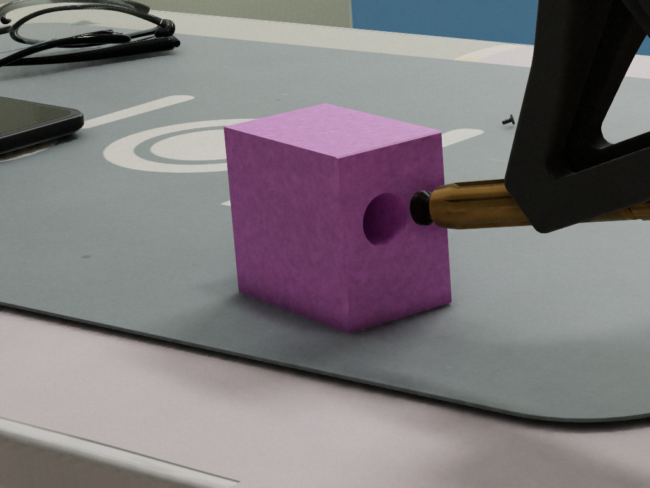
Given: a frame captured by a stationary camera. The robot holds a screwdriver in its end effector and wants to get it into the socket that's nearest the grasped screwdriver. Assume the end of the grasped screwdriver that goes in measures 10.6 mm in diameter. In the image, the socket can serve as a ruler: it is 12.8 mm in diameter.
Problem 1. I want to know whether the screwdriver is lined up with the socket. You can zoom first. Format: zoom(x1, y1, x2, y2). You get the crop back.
zoom(340, 110, 580, 350)
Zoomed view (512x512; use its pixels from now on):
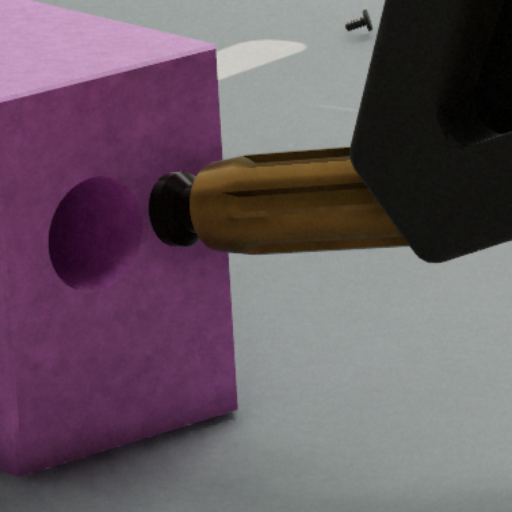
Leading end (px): (172, 209)
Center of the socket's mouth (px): (95, 234)
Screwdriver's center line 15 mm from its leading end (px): (277, 202)
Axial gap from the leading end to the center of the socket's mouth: 12.2 mm
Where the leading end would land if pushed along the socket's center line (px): (103, 190)
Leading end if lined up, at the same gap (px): (164, 255)
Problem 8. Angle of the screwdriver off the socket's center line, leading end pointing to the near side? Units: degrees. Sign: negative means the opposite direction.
5.1
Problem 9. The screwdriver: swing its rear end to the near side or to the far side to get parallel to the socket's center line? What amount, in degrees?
5.1° to the near side
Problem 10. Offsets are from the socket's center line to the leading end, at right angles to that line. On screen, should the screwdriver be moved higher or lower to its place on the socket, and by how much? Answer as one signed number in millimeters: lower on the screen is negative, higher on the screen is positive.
-4.9 mm
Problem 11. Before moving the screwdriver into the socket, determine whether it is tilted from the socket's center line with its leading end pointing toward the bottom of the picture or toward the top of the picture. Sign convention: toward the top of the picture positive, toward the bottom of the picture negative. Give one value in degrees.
-14.4
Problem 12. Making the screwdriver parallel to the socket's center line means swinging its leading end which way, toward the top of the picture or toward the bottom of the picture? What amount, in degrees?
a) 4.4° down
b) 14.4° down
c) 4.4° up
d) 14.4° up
d
